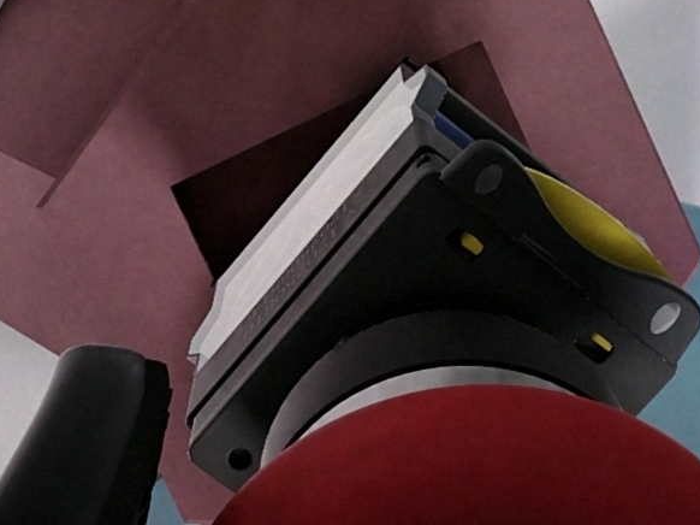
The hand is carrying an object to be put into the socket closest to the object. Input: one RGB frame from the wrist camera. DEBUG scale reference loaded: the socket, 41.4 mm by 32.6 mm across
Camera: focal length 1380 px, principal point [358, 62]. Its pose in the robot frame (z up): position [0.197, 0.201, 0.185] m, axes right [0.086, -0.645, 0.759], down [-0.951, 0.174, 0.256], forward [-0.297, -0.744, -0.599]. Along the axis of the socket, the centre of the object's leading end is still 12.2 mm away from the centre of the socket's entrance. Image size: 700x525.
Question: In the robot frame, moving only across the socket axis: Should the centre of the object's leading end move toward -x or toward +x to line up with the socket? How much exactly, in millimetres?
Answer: +x, 0.4 mm
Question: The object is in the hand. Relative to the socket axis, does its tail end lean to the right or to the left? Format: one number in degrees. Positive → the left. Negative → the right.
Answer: 7.6
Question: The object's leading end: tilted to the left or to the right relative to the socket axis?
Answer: right
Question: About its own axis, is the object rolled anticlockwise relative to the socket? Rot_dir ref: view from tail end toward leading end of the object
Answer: yes
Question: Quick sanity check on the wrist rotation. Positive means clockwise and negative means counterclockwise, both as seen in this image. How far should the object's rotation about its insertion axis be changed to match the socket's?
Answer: 27.0°
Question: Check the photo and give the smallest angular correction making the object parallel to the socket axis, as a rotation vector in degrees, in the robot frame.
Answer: [7, 9, -11]
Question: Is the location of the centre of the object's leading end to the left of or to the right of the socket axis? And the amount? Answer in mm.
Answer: right, 0.5 mm
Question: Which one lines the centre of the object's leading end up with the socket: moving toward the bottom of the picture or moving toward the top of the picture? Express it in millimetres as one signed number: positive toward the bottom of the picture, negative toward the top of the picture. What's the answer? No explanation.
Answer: -0.4
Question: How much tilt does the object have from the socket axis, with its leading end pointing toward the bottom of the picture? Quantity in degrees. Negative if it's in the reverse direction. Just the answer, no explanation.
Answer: -14.1
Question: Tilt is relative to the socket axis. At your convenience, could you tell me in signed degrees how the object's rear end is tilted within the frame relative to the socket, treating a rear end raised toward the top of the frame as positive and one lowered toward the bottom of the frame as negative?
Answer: -14.1°
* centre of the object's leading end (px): [407, 249]
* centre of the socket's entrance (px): [384, 234]
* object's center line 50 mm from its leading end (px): [444, 485]
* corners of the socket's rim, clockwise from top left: [168, 185], [480, 38], [589, 280], [284, 434]
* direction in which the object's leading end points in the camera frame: [-0.02, -0.23, 0.97]
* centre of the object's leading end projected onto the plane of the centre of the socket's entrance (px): [387, 237]
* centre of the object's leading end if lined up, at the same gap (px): [403, 245]
